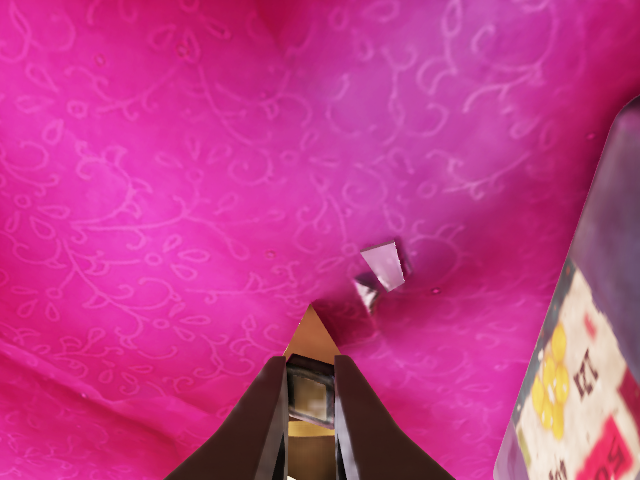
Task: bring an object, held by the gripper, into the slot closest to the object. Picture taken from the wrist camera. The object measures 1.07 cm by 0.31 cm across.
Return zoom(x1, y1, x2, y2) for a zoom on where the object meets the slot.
zoom(260, 320, 390, 450)
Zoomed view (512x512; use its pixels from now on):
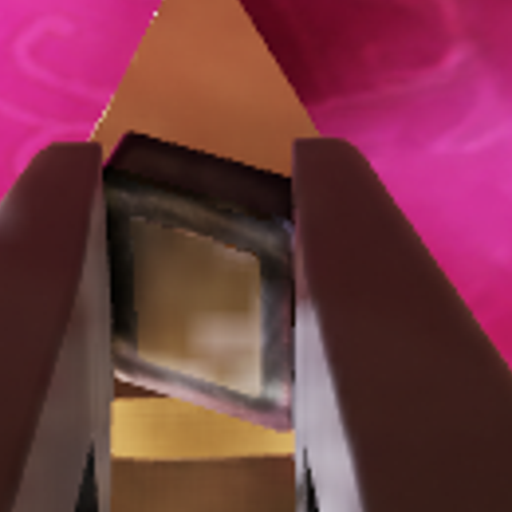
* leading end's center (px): (211, 388)
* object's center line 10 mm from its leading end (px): (207, 257)
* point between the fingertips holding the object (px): (200, 231)
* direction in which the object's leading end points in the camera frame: [0.01, 0.84, 0.55]
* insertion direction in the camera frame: [0.00, 0.82, 0.57]
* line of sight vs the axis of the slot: 37°
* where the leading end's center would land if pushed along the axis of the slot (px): (211, 415)
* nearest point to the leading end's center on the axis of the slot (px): (215, 399)
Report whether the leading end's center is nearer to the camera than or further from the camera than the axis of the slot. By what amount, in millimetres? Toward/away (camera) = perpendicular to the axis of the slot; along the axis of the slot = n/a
0.7 mm further
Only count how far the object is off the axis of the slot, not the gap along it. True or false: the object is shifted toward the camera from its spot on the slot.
False
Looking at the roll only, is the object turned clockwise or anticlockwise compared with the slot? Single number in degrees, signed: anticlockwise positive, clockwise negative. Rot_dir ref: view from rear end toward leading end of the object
-25
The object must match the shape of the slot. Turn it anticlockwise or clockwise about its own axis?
anticlockwise
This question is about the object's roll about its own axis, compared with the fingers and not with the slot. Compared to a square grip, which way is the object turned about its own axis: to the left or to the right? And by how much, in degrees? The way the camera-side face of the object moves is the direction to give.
23° left
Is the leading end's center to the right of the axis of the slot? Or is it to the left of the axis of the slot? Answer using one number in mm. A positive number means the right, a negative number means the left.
-0.2
